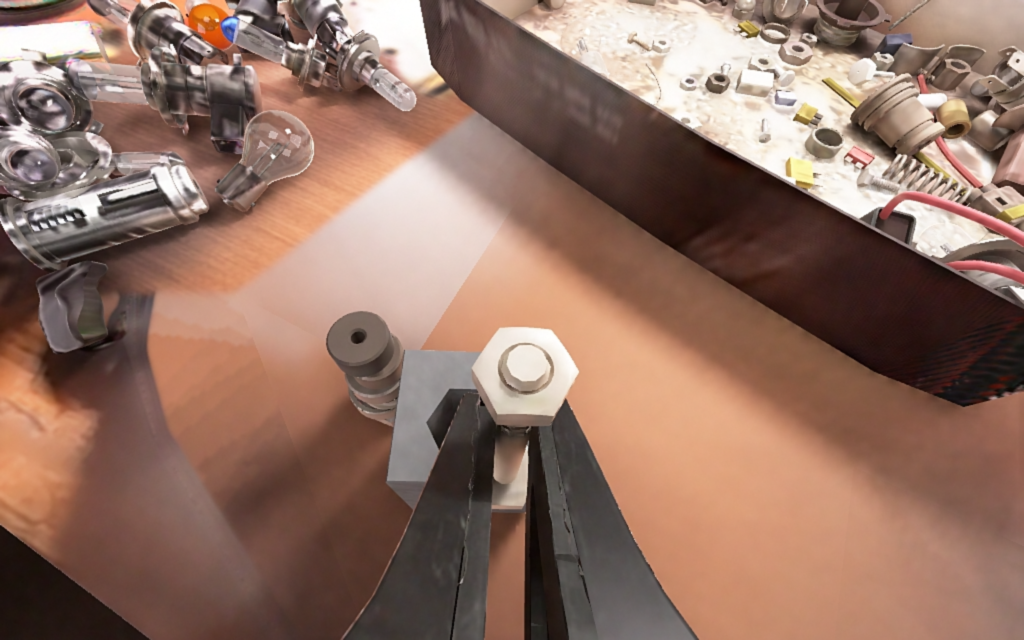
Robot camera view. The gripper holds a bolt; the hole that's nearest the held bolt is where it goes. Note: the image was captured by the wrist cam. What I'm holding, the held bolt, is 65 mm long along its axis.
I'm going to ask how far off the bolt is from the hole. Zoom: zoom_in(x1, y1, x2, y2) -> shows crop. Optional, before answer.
zoom_in(350, 320, 670, 640)
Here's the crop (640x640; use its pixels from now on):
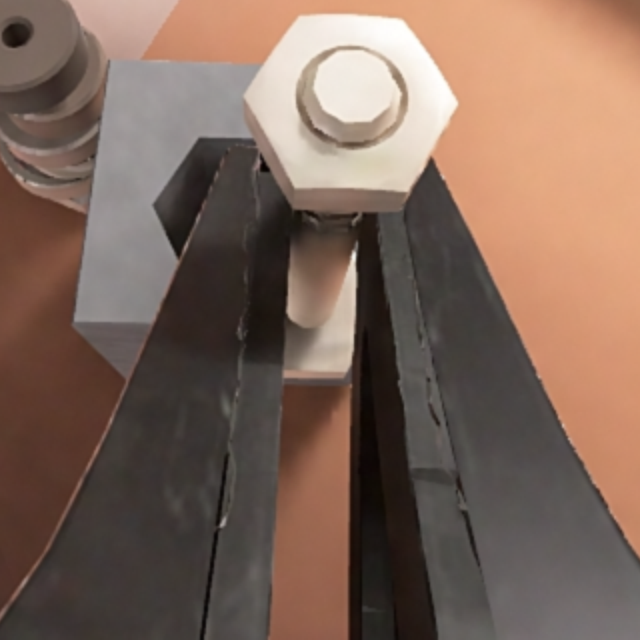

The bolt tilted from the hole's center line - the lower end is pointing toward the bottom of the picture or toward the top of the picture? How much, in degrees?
0 degrees

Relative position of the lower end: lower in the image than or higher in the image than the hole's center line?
lower

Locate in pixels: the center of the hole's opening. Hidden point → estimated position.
[234, 207]

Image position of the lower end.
[307, 312]

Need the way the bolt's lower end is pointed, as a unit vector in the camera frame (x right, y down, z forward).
[-0.06, 0.49, 0.87]

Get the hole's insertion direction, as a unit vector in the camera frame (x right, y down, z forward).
[-0.05, 0.49, 0.87]

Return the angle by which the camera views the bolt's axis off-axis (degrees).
11 degrees

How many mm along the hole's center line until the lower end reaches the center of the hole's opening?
0.4 mm

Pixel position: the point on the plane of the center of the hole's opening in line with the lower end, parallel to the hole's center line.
[307, 313]

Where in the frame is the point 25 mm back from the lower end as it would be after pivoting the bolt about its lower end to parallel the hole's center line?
[316, 261]
